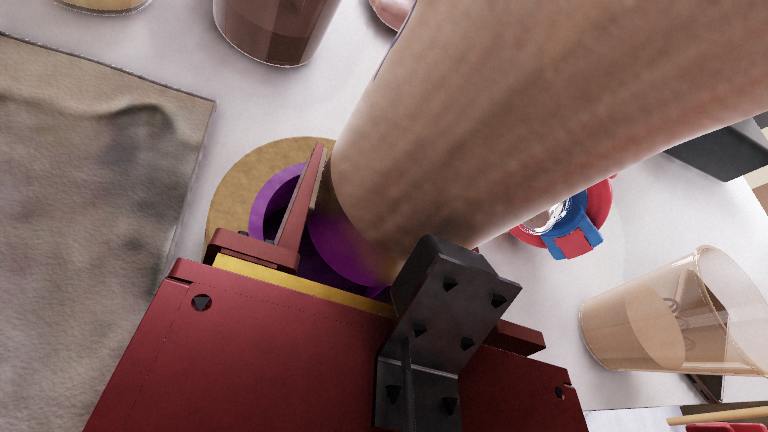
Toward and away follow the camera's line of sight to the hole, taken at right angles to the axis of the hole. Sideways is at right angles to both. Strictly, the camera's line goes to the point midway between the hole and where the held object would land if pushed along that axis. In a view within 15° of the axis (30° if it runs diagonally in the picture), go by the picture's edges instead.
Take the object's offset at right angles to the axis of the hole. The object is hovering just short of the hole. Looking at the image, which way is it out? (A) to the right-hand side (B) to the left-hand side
A
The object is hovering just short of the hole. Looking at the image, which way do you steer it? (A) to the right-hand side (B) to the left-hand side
B
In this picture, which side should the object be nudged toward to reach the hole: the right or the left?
It should be nudged toward the left.
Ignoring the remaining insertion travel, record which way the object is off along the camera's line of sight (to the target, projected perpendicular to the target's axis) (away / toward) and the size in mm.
Away, 16 mm
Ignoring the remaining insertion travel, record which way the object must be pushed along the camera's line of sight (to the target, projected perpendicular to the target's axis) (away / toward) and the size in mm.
Toward, 16 mm
